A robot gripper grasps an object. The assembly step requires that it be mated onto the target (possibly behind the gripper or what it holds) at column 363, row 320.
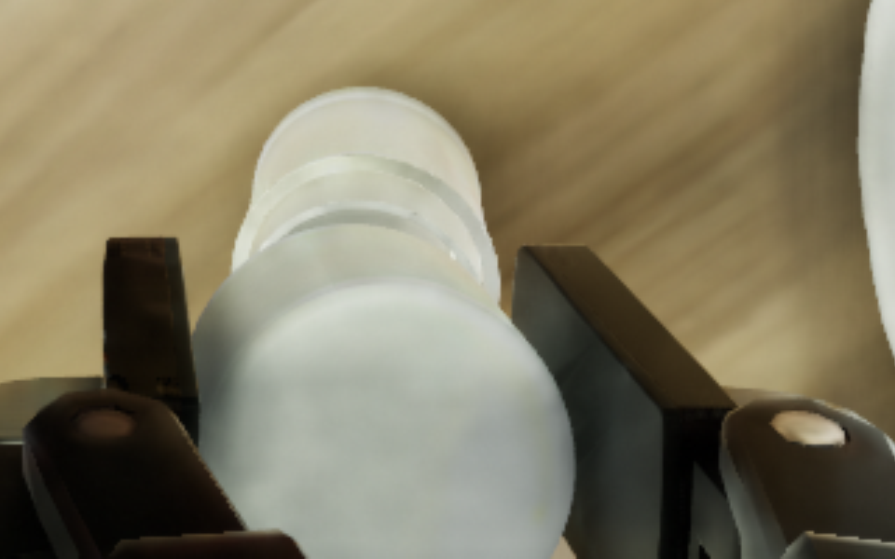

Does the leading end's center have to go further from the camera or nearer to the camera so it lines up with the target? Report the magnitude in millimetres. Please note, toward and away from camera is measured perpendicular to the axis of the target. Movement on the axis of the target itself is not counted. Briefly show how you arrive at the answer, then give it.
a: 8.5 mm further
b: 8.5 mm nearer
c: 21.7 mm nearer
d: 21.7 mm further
Leading end at (349, 389), target at (363, 320)
Gap along the axis ≈ 37.4 mm
Pushed straight on, it lands at (351, 252)
Its miss has a component of 67.9 px nearer to the camera
Scale that way ≈ 7.99 px/mm
Offset = 67.9 / 7.99 = 8.5 mm
So: a

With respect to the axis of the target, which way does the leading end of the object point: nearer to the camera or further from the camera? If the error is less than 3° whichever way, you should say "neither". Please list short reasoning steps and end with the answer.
Leading end at (349, 389)
20 mm back along its center line: (392, 473)
If it were straight, that would be at (347, 492)
The difference has a component of 19.7 px nearer to the camera
At about 10.97 px/mm, that's 19.7 / 10.97 = 1.8 mm
Its rear end leans asin(1.8 / 20) = 5° that way, so its leading end points further from the camera
So: Further

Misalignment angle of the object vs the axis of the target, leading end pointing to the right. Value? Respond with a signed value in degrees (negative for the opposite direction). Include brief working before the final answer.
Leading end at (349, 389)
20 mm back along its center line: (392, 473)
If it were straight, that would be at (347, 492)
The difference has a component of 45.0 px to the right
At about 11.99 px/mm, that's 45.0 / 11.99 = 3.8 mm
Its rear end leans asin(3.8 / 20) = 11° that way, so its leading end points to the left
So: -11
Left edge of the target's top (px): (237, 313)
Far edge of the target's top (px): (362, 438)
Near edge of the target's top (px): (364, 200)
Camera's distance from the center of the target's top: 20.9 cm
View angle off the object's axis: 22°
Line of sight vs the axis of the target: 23°
